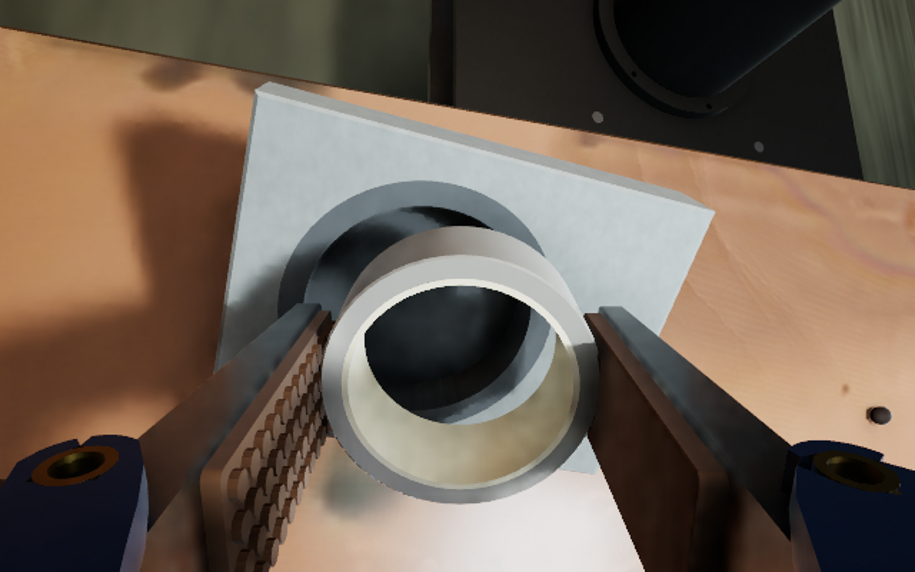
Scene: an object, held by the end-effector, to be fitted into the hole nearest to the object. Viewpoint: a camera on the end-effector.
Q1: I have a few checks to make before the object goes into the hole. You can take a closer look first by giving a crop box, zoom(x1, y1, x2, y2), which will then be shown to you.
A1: zoom(280, 70, 780, 570)
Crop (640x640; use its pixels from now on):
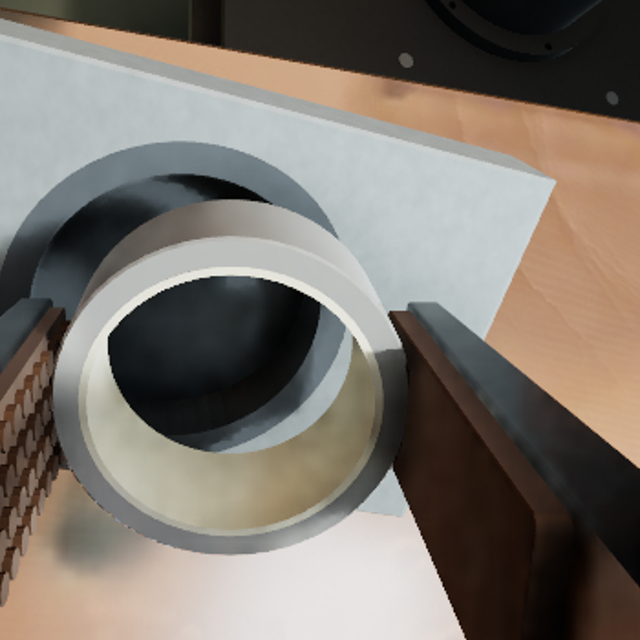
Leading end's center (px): (229, 348)
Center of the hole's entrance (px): (178, 314)
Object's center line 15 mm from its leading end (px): (230, 397)
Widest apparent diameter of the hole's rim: 292 px
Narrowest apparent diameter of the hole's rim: 259 px
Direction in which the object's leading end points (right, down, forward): [0.00, -0.34, 0.94]
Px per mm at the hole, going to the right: 6.2
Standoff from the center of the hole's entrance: 11 mm
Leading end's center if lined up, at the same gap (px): (184, 348)
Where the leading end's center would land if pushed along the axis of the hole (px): (220, 315)
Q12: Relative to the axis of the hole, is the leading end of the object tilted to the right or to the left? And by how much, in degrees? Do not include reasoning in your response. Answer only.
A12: Right, 6.4°
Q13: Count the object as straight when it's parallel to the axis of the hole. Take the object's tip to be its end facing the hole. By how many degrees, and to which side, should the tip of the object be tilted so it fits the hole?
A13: 6.4° to the left
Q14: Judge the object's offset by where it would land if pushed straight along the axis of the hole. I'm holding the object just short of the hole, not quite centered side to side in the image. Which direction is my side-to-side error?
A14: Rightward.
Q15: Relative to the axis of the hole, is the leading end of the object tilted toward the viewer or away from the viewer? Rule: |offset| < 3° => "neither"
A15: Away
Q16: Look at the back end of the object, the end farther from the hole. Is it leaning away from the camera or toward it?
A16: Toward it
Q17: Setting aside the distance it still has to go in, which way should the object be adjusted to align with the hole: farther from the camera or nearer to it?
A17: Nearer
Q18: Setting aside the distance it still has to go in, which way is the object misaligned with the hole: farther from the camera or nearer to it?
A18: Farther
